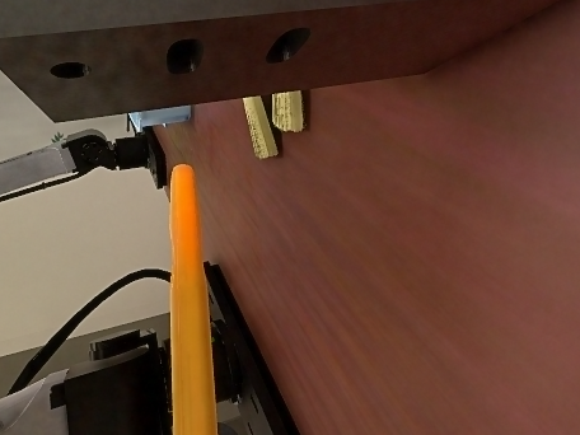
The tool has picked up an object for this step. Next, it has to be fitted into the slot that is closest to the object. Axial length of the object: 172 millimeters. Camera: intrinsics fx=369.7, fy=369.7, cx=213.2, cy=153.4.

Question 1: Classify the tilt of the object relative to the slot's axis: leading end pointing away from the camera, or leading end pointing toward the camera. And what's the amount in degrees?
away, 3 degrees
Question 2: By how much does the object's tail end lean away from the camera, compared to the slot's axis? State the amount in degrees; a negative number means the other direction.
-3
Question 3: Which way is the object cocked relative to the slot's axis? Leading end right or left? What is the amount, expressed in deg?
right, 7 degrees
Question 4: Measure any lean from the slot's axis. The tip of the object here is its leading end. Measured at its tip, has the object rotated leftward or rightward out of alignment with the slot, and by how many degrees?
Rightward, 7°
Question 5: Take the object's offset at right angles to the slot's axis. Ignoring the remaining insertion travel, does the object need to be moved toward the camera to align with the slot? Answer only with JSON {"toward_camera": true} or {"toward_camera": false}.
{"toward_camera": false}
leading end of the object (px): [182, 164]
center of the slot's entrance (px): [184, 58]
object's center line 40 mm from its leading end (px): [193, 400]
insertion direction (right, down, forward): [-0.18, -0.97, 0.15]
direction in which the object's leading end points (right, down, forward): [-0.06, -0.98, 0.20]
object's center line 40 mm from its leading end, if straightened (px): [221, 390]
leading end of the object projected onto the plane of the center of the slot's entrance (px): [162, 52]
